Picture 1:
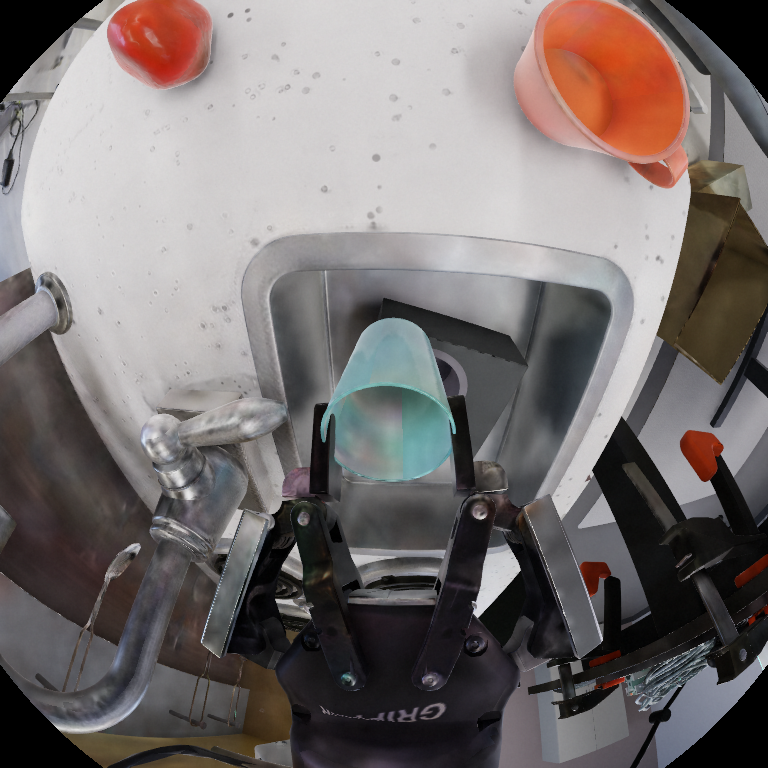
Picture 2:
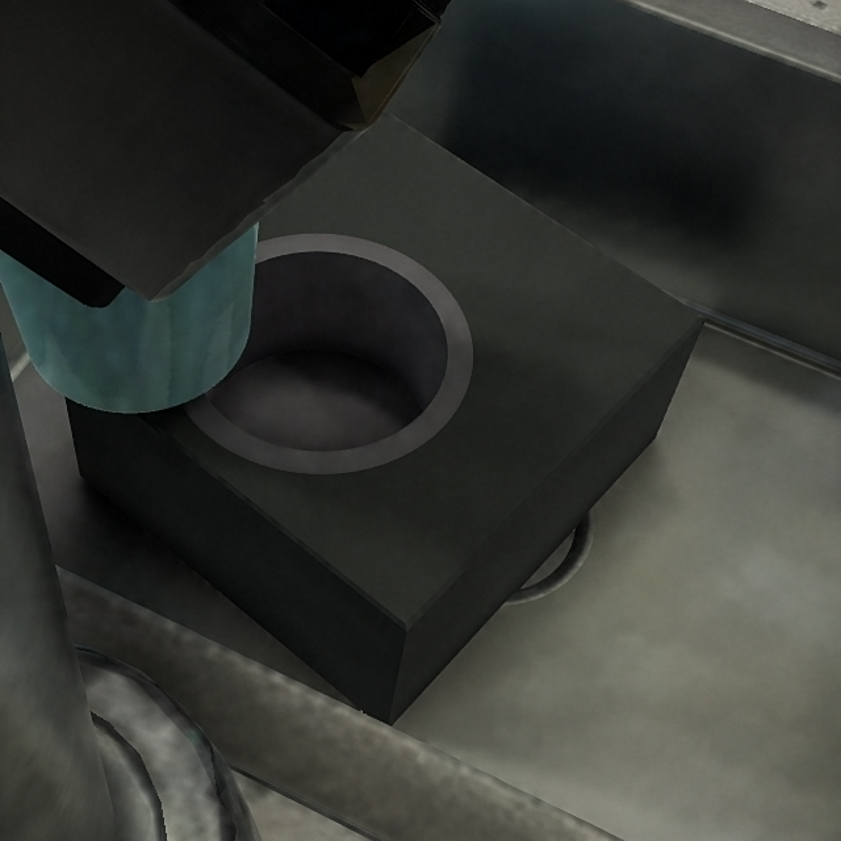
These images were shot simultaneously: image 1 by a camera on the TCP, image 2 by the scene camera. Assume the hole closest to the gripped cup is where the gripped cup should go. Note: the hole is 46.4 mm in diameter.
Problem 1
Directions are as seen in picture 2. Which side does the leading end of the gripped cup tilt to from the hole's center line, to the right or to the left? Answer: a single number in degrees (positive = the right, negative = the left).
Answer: 1

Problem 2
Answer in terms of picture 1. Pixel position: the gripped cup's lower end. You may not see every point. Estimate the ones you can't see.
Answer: [394, 351]

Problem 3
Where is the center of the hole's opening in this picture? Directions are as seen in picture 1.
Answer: [420, 389]

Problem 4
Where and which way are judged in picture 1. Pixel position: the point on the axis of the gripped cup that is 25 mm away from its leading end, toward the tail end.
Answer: [392, 376]

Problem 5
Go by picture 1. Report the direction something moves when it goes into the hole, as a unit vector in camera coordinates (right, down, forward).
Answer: [0.04, -0.57, 0.82]

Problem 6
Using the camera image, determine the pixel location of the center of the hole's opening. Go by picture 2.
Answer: [321, 346]

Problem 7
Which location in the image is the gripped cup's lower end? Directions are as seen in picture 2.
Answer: [139, 326]

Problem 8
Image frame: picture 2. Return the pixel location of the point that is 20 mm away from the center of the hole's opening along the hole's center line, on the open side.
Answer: [325, 272]

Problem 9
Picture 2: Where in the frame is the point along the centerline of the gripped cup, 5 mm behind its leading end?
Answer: [136, 308]

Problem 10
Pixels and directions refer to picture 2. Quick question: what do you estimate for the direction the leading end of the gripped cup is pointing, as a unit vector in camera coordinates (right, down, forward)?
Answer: [-0.08, 0.58, 0.81]

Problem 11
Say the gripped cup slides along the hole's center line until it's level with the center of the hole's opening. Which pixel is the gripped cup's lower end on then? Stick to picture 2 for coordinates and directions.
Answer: [141, 347]

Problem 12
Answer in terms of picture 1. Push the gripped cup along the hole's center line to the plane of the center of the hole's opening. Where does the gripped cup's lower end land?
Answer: [394, 346]
